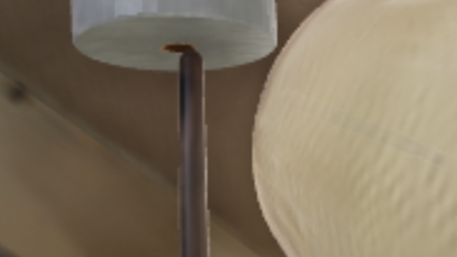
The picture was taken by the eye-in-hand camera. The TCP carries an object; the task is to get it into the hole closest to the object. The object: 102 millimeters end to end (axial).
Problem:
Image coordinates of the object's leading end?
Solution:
(190, 50)
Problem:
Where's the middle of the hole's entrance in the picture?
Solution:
(178, 48)
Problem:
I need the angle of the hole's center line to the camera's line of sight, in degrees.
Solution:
74°
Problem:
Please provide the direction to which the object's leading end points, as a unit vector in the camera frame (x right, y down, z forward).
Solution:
[-0.06, -1.00, 0.08]
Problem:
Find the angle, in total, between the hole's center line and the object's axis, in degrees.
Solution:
1°
